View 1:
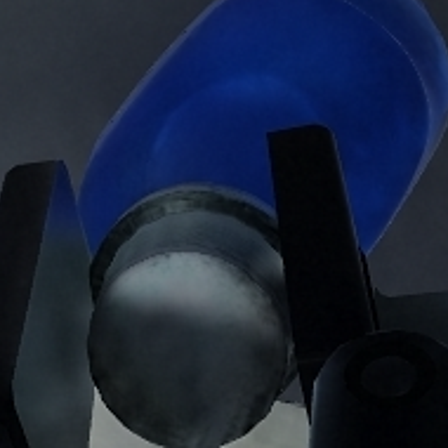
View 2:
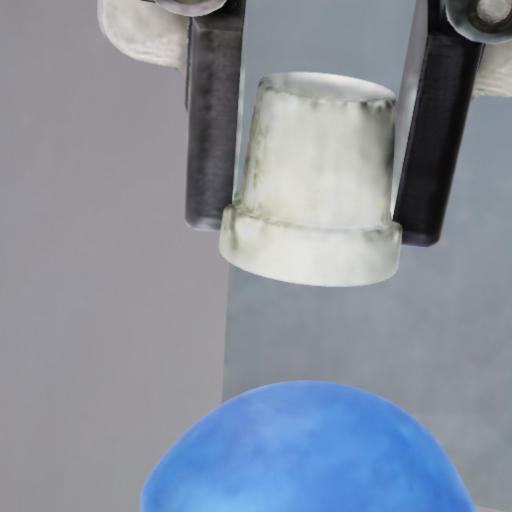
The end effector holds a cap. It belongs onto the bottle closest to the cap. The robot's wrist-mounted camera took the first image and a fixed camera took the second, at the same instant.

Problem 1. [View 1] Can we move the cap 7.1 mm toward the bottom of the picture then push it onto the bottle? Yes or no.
No. That move goes the wrong way. Swing the cap's tail end 3 deg to the left, pivoting on its leading end. Shift the cap 7.1 mm toward the top of the picture. Then slide it straight on.
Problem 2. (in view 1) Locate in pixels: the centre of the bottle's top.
(221, 203)
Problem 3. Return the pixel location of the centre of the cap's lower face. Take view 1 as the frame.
(202, 293)
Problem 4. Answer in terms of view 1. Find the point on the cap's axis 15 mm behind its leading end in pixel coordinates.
(193, 326)
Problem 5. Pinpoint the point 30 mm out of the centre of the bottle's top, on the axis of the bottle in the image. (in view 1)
(191, 241)
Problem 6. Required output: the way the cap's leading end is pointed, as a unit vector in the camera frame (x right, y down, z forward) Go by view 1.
[0.14, 0.00, 0.99]
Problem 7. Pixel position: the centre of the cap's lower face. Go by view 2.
(308, 259)
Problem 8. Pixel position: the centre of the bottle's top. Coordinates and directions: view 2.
(305, 389)
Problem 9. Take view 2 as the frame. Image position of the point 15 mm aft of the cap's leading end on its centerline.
(320, 156)
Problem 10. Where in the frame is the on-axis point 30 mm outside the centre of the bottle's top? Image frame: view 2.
(317, 192)
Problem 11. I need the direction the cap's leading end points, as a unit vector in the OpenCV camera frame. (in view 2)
[-0.12, 0.94, 0.31]
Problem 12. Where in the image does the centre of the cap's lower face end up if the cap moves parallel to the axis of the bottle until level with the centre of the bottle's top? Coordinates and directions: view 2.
(299, 405)
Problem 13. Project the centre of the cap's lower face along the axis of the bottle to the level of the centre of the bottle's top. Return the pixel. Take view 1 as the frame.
(224, 259)
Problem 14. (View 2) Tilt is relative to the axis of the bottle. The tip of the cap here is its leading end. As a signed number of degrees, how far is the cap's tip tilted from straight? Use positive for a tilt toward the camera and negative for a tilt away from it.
-2°
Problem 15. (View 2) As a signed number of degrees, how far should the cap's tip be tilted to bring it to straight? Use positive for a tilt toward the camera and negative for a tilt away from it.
+2°
